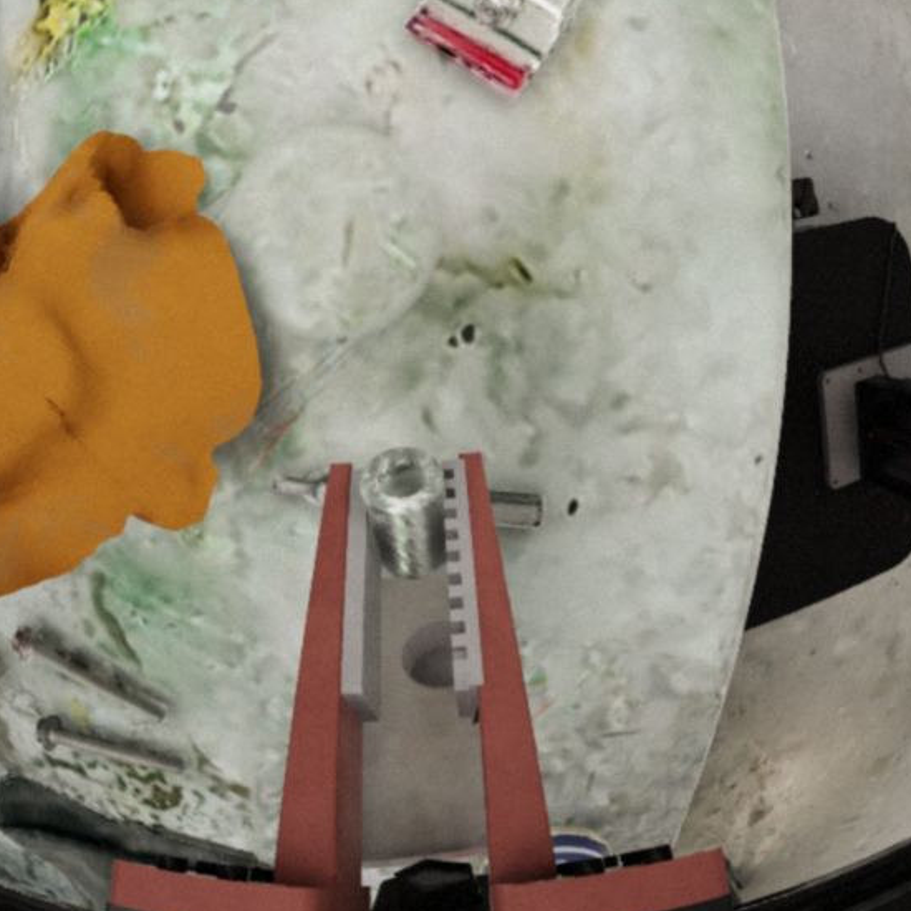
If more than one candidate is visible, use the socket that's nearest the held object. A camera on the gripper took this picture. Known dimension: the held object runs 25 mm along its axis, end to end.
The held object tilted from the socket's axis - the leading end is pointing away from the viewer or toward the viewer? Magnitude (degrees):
Away, 5°
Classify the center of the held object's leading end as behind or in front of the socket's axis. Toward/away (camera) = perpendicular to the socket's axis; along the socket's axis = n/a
Behind
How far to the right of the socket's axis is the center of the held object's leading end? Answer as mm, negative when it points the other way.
-0.2
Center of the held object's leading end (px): (416, 552)
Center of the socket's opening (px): (440, 655)
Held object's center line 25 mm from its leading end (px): (401, 479)
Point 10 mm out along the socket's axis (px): (436, 638)
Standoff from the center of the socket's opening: 36.5 mm
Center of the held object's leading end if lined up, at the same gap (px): (423, 579)
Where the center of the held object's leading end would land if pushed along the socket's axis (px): (434, 632)
